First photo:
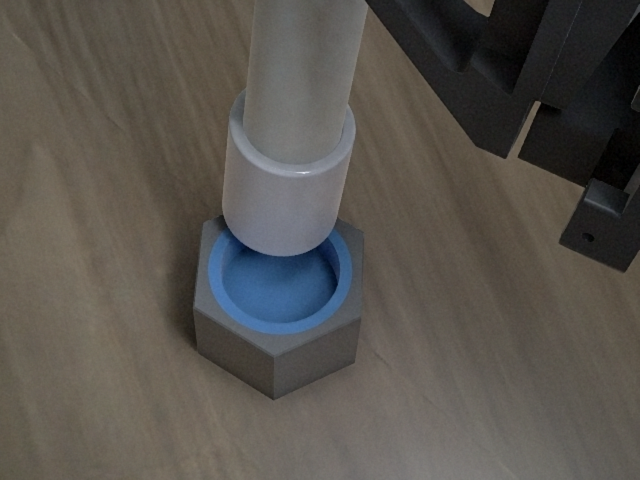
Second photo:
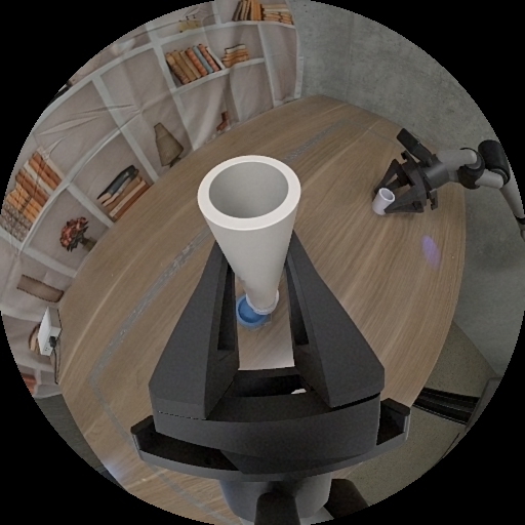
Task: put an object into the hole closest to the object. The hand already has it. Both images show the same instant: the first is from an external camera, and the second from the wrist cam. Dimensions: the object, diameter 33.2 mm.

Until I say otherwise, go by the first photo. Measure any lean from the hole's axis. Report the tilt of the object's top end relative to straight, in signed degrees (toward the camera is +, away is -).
-3°
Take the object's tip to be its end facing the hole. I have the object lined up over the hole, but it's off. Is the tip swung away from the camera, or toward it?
Toward the camera.
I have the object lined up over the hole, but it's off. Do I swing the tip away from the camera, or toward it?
Away from the camera.
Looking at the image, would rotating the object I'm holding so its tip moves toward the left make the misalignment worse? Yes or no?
Yes
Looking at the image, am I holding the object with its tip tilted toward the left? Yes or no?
Yes
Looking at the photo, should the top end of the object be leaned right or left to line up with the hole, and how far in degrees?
Left, 4°
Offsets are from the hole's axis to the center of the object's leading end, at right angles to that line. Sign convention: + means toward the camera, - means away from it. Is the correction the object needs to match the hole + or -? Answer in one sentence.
The correction is +.
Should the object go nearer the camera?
Yes
